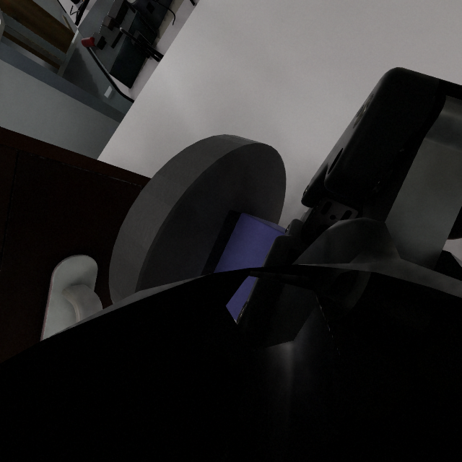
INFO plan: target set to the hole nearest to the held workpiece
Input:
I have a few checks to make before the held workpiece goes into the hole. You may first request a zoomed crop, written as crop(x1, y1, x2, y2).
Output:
crop(120, 160, 320, 360)
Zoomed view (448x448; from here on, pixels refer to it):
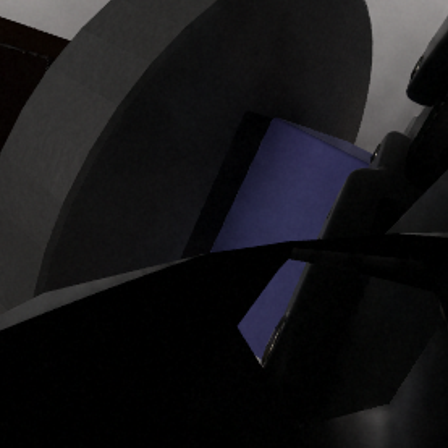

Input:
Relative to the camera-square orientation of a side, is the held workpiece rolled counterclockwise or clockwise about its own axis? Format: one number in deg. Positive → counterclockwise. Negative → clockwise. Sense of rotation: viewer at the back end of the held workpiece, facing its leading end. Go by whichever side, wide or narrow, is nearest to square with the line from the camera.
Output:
15

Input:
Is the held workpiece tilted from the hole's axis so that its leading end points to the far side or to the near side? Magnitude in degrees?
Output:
1° to the far side

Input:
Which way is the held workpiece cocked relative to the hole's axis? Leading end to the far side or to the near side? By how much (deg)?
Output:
1° to the far side

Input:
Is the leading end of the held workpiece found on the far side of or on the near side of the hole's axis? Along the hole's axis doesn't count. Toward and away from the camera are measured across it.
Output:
far side

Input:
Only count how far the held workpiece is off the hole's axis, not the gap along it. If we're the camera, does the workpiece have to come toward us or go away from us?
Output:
toward us

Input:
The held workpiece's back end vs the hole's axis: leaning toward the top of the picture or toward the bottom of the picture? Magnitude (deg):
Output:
1° down

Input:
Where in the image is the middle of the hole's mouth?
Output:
(254,210)

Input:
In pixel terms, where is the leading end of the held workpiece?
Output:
(275,208)

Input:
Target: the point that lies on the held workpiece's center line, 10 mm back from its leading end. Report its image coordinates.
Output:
(299,223)

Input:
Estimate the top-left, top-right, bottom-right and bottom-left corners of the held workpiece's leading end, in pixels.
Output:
(272,115), (343,139), (277,271), (186,299)

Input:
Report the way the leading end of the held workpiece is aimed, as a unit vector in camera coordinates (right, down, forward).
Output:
[-0.76, -0.44, 0.48]

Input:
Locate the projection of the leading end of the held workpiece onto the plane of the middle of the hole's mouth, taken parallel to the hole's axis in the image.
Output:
(270,205)

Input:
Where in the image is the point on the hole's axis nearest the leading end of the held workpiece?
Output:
(259,213)
